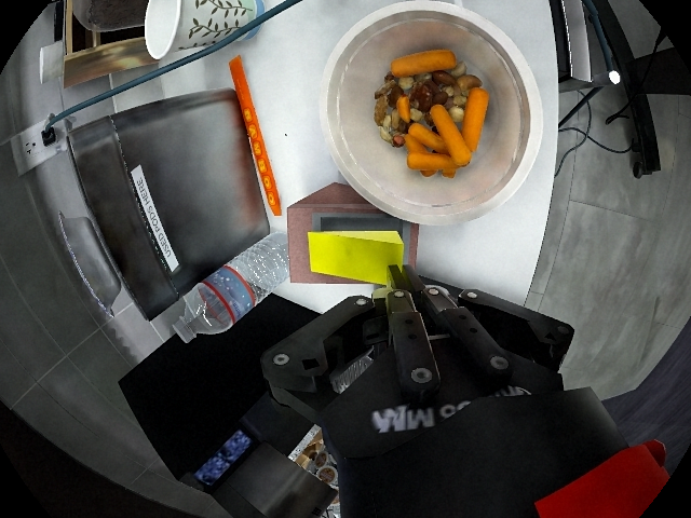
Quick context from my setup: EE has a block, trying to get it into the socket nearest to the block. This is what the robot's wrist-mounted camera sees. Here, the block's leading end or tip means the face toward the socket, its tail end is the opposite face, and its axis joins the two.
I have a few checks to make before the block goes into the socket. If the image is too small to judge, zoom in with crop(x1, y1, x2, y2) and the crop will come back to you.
crop(220, 140, 420, 340)
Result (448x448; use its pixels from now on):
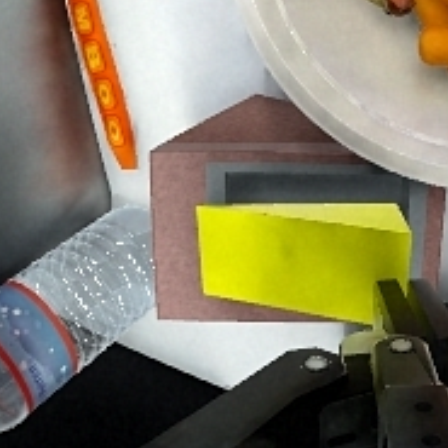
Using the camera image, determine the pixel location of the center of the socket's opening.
(317, 222)
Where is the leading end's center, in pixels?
(297, 249)
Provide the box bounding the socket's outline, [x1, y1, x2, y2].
[224, 172, 411, 270]
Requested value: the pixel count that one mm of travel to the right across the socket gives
2.8
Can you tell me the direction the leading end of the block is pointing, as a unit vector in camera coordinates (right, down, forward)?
[0.00, -0.40, 0.92]
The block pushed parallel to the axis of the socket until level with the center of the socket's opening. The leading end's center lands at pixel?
(294, 224)
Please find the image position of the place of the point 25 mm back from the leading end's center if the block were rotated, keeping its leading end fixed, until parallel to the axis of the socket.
(299, 275)
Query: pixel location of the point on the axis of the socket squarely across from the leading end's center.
(323, 247)
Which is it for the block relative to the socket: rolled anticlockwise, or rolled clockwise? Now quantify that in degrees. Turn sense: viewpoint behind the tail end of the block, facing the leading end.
anticlockwise, 1.5 degrees
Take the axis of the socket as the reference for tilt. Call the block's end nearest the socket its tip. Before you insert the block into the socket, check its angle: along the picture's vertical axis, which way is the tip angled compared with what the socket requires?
Up
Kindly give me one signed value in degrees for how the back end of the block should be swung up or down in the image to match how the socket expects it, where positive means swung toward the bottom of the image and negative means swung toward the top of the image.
-5.2°
